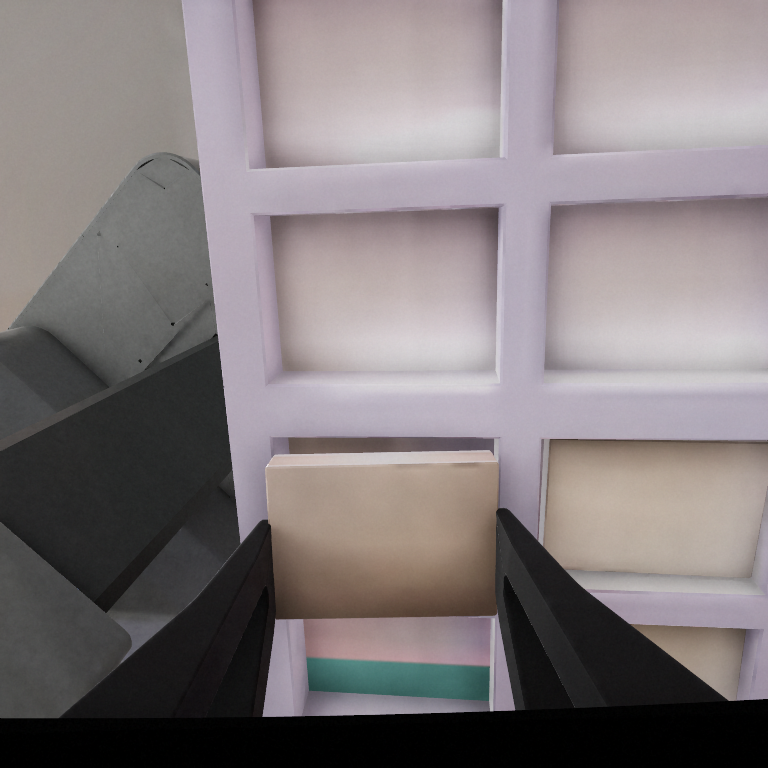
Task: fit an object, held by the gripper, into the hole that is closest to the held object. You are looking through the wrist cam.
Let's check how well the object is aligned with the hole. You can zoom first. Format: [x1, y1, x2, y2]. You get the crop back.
[130, 330, 560, 760]
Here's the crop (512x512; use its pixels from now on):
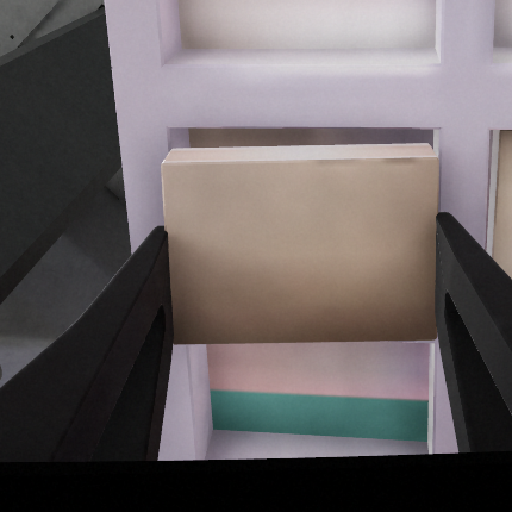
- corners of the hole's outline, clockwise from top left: [167, 127], [440, 129], [436, 306], [183, 297]
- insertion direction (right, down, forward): [0.11, -0.27, 0.96]
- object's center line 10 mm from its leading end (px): [301, 254]
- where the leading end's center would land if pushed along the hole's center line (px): [305, 219]
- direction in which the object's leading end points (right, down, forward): [0.01, -0.17, 0.99]
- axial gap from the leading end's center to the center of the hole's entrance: 5 mm
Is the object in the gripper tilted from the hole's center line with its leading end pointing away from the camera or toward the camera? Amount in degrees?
away, 6.8°
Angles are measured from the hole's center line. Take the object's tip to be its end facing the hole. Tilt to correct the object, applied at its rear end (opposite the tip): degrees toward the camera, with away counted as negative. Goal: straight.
-6.8°
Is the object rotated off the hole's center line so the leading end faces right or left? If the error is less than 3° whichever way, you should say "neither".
left
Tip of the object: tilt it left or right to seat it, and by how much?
Right by 4.5°
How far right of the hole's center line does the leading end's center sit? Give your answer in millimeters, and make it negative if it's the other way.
0
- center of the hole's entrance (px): [304, 218]
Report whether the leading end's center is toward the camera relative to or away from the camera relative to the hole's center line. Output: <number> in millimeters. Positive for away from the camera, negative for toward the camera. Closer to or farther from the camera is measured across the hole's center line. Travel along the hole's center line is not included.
0
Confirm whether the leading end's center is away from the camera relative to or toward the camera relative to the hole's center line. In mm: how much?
0 mm
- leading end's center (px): [302, 232]
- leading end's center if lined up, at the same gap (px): [301, 231]
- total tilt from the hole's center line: 8.2°
